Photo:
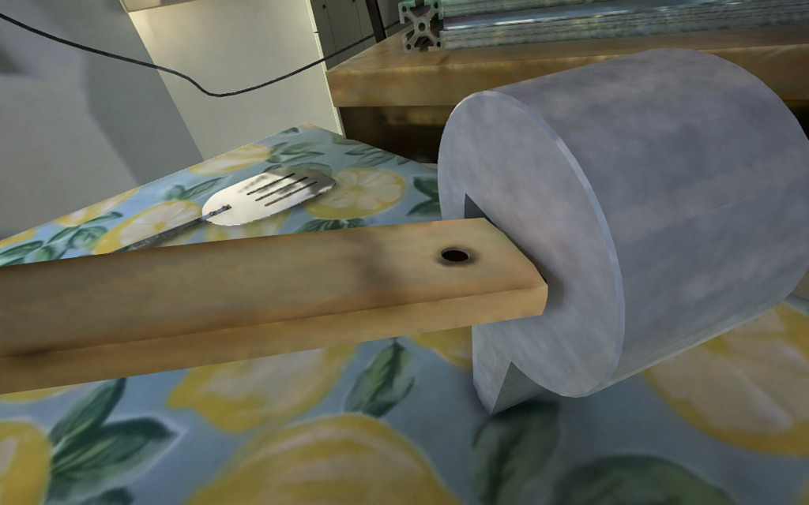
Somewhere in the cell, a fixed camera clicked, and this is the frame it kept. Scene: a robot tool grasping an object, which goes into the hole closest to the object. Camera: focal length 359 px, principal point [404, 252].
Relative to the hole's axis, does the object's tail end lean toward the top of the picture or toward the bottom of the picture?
up
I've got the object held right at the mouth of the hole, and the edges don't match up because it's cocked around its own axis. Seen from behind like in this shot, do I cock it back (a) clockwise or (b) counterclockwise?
a
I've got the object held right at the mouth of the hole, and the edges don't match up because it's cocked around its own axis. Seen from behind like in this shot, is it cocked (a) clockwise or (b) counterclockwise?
b
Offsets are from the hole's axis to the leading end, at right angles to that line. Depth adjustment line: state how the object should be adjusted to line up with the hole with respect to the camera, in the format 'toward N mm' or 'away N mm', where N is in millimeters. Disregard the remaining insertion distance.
away 9.6 mm
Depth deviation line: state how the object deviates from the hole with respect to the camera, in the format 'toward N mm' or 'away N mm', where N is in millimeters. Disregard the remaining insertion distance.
toward 9.6 mm
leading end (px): [516, 258]
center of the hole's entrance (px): [497, 249]
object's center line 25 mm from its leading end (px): [388, 273]
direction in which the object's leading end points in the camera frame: [0.98, -0.10, 0.19]
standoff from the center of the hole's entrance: 0.0016 m
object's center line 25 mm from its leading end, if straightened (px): [394, 302]
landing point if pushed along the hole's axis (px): [523, 256]
